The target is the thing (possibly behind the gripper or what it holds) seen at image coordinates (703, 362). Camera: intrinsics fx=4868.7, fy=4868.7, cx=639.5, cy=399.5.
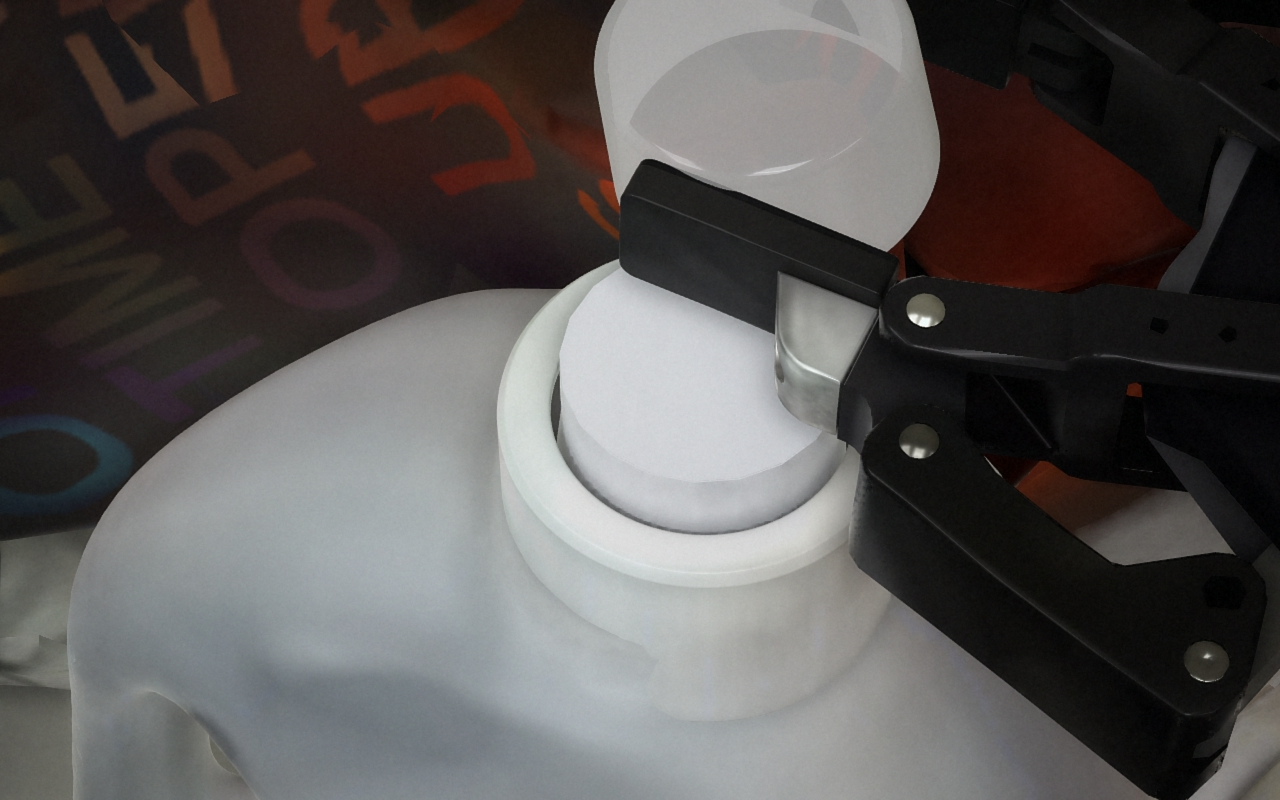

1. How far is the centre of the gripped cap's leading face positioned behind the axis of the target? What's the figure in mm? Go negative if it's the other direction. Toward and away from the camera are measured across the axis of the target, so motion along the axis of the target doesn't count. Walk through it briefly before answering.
Leading end at (775, 156), target at (703, 362)
Gap along the axis ≈ 15.8 mm
Pushed straight on, it lands at (773, 223)
Its miss has a component of 140.3 px away from the viewer
Scale that way ≈ 5.78 px/mm
Offset = 140.3 / 5.78 = 24.3 mm
So: 24.3
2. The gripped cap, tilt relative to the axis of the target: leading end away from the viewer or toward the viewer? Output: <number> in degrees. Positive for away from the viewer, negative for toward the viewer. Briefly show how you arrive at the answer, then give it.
If it were straight, the gripped cap would be seen about 37° from end-on
It's seen about 35° from end-on
Its top leans 37 - 35 = 2° toward the viewer, so its leading end points away from the viewer
So: 2
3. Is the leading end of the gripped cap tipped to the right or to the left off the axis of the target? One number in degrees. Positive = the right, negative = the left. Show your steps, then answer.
Leading end at (775, 156)
20 mm back along its center line: (760, 72)
If it were straight, that would be at (779, 67)
The difference has a component of 18.7 px to the left
At about 7.35 px/mm, that's 18.7 / 7.35 = 2.5 mm
Its top leans asin(2.5 / 20) = 7° that way, so its leading end points to the right
So: 7
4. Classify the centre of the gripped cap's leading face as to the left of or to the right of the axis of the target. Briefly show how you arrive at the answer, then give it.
Leading end at (775, 156), target at (703, 362)
Gap along the axis ≈ 15.8 mm
Pushed straight on, it lands at (773, 223)
Its miss has a component of 65.3 px to the right
Scale that way ≈ 7.11 px/mm
Offset = 65.3 / 7.11 = 9.2 mm
So: right
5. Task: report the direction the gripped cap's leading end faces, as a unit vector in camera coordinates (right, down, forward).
[0.13, 0.53, 0.84]
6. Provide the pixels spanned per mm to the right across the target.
7.2
